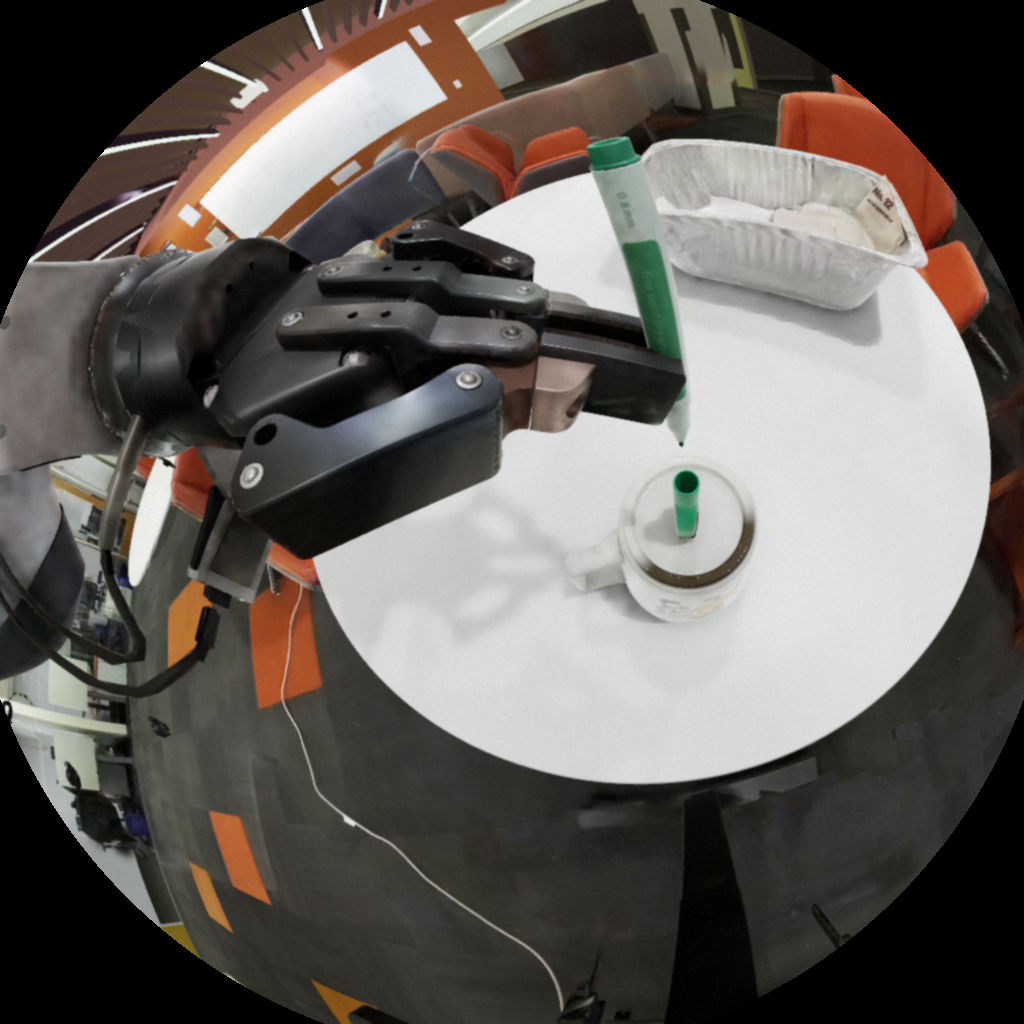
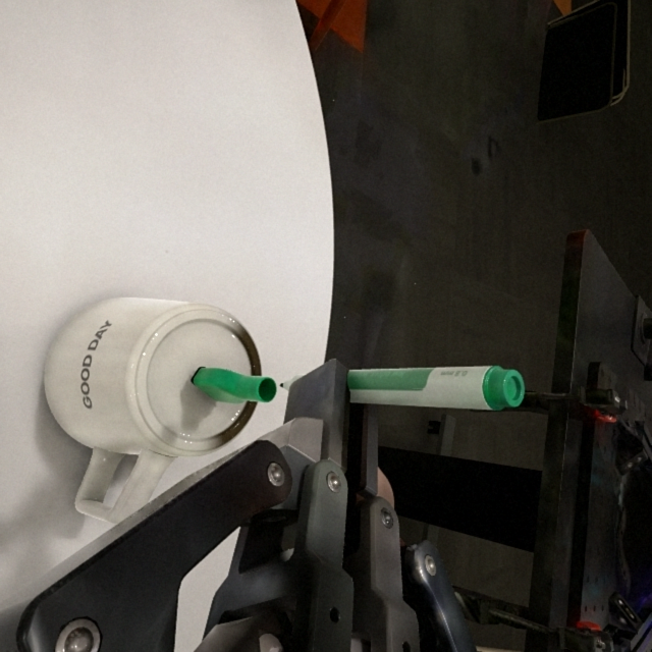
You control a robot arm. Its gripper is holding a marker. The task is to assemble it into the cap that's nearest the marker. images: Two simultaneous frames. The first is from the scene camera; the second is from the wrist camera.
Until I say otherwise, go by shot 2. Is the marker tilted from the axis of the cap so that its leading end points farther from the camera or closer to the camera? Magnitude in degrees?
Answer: Farther, 7°
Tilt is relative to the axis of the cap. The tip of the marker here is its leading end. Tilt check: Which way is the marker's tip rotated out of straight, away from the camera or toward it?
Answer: The tip is rotated 7° away from the camera.
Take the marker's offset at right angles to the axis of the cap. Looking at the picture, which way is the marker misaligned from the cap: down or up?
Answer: Up
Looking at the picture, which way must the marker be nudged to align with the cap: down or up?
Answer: Down
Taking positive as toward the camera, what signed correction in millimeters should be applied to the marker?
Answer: -6.4 mm
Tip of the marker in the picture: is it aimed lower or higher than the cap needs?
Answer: lower
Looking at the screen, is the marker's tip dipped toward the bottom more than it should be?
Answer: Yes
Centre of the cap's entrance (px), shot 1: [686, 482]
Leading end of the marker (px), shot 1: [681, 447]
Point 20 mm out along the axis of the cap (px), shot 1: [686, 458]
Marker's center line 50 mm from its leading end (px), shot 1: [664, 333]
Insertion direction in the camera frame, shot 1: [0.41, 0.33, 0.85]
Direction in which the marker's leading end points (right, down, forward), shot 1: [0.42, 0.45, 0.79]
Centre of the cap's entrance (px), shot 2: [267, 389]
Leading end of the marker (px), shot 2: [279, 385]
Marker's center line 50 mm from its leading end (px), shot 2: [366, 386]
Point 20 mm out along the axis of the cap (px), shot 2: [299, 392]
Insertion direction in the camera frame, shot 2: [-0.70, 0.04, 0.71]
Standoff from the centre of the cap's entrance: 15.3 mm
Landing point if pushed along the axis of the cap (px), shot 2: [255, 383]
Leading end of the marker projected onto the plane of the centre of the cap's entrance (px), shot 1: [682, 466]
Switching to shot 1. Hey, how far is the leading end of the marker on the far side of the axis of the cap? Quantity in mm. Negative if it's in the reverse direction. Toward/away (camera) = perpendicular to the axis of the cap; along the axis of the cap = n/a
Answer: 6.6
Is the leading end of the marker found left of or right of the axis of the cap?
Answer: Left
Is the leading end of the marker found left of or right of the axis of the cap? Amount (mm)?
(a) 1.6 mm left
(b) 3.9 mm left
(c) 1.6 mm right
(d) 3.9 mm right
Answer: a
